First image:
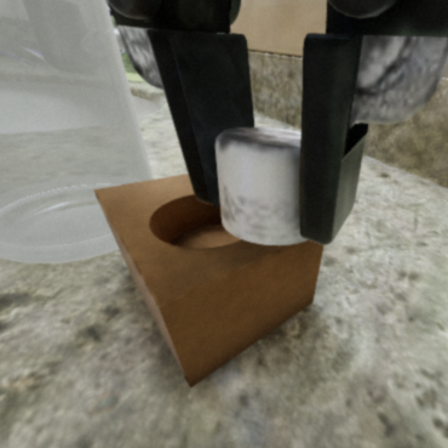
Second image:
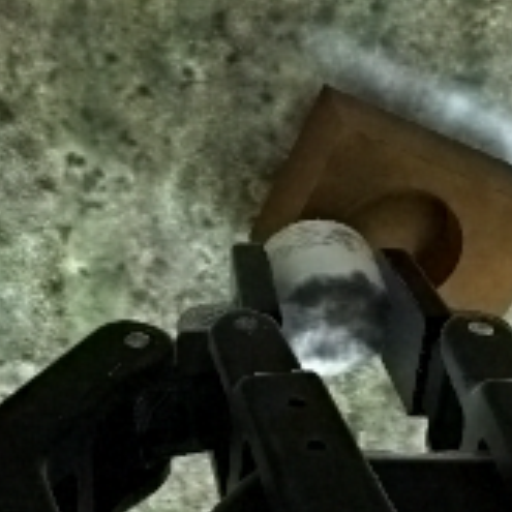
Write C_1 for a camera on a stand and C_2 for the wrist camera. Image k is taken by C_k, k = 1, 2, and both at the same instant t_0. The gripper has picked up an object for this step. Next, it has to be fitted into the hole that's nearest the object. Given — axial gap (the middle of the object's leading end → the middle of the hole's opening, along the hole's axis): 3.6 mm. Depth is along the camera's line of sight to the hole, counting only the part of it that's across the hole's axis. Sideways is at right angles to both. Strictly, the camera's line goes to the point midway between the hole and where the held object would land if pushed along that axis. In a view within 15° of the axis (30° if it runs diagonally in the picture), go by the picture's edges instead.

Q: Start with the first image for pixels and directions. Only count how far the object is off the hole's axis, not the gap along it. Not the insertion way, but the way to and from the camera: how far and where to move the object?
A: 8.3 mm farther from the camera
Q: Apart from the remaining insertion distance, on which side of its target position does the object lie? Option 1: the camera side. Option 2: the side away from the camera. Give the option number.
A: 1
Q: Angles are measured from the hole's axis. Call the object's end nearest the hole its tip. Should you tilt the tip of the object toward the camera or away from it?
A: away
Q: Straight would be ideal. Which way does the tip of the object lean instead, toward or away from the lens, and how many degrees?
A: Toward the lens, 5°
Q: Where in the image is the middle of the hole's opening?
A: (209, 216)
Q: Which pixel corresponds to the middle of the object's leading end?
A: (274, 218)
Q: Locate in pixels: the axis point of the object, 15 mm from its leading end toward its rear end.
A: (276, 165)
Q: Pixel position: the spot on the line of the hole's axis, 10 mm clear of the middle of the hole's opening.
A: (204, 185)
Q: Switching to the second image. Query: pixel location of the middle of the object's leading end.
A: (313, 272)
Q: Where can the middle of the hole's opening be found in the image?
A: (395, 248)
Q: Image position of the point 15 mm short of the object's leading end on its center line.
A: (323, 310)
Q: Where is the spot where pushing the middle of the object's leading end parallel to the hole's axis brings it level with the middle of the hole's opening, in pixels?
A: (311, 265)
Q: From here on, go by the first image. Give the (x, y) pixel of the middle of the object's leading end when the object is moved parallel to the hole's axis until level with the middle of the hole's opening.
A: (273, 228)
